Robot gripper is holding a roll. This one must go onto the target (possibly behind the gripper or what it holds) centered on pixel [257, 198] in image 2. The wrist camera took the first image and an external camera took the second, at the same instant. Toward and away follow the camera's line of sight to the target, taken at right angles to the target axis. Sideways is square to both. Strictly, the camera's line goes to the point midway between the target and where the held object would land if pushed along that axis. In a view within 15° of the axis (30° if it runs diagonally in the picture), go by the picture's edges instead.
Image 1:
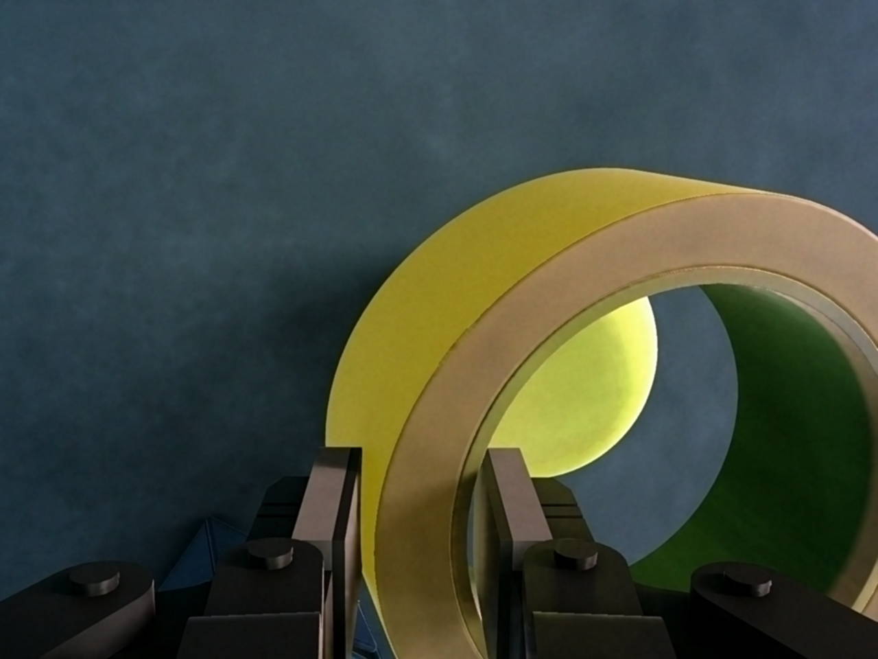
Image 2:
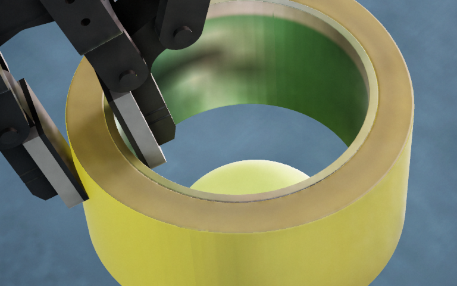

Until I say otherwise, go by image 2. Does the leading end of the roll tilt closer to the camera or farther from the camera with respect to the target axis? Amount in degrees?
0°

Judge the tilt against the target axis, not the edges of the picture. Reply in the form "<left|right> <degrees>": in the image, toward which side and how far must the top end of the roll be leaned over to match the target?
right 3

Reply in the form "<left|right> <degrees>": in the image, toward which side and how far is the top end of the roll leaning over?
left 3

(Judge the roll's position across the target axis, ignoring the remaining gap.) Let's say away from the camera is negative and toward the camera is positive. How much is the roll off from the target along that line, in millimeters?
+4.8 mm
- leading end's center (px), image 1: [575, 417]
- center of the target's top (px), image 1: [578, 386]
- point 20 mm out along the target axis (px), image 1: [621, 417]
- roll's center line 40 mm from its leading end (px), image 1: [666, 491]
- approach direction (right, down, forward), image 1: [-0.29, -0.25, 0.92]
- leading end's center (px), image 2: [246, 191]
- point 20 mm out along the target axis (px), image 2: [258, 161]
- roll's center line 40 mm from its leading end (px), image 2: [241, 111]
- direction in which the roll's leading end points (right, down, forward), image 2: [0.05, 0.63, 0.77]
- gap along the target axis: 9.9 mm
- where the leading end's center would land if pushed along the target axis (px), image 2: [246, 210]
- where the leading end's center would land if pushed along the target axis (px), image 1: [556, 402]

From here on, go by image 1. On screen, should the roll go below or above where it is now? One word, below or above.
above

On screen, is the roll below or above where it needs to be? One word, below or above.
below

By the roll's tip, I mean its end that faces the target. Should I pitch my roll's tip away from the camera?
No.
